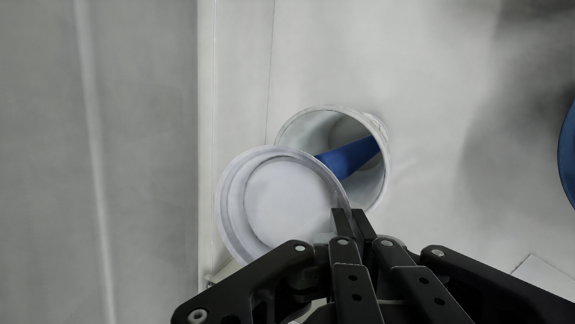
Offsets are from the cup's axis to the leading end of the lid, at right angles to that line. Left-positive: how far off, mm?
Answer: 13 mm
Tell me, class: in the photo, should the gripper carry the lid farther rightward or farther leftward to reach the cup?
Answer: It should carry it farther rightward.
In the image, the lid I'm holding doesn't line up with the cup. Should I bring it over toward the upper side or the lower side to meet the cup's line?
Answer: upper
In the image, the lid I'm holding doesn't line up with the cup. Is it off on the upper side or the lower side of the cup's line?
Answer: lower
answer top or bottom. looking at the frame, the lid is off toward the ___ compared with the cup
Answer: bottom
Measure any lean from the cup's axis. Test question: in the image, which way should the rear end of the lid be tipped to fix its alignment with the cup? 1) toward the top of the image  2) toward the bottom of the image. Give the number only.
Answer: 2
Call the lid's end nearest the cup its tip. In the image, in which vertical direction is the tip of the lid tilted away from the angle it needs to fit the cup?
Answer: Down
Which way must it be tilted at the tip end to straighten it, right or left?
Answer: right
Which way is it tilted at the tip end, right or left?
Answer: left
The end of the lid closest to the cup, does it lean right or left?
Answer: It leans left.
